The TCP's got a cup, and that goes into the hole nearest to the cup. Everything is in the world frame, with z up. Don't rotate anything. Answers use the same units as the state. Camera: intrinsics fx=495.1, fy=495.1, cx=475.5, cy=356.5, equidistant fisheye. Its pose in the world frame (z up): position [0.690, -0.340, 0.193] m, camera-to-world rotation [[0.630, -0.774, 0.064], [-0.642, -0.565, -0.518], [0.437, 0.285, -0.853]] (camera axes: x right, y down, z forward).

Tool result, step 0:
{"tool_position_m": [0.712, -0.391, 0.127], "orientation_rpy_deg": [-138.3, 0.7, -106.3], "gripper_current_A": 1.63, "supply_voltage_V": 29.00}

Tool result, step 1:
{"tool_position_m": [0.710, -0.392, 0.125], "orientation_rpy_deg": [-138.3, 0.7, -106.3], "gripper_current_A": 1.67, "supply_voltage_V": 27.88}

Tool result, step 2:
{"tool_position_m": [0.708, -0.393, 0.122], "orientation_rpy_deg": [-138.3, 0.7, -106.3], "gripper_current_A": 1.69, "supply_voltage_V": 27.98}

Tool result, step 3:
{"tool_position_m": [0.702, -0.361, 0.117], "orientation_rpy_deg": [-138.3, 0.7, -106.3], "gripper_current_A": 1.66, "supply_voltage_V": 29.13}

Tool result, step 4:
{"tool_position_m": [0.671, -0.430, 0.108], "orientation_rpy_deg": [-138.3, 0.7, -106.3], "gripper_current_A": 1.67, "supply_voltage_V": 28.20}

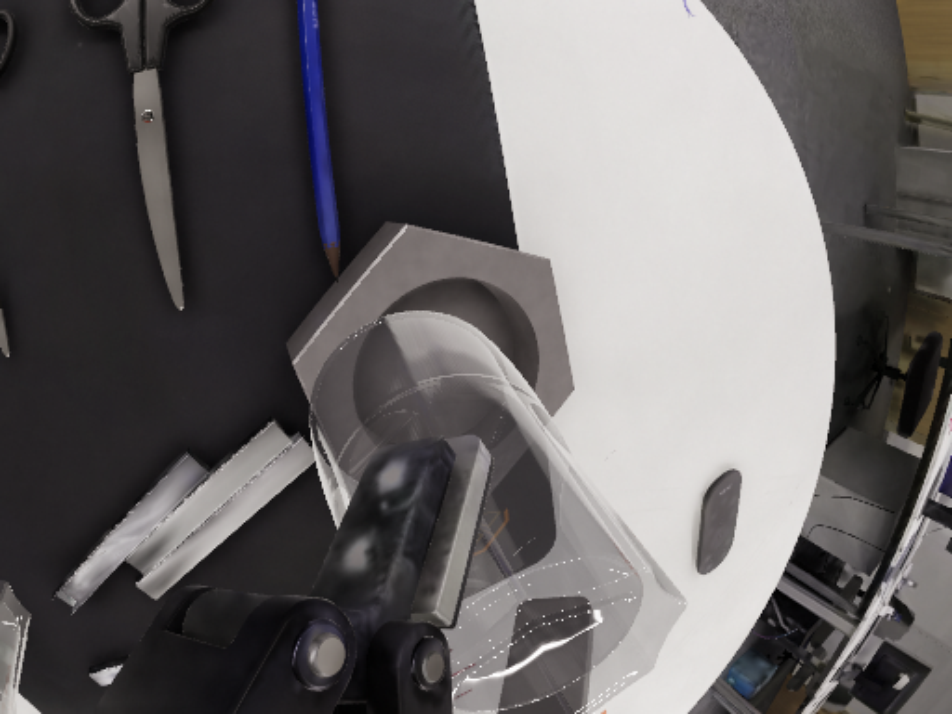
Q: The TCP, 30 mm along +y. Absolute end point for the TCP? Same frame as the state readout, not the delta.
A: [0.671, -0.400, 0.108]
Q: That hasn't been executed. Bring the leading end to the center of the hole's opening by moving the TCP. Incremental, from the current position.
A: [0.019, -0.011, -0.010]
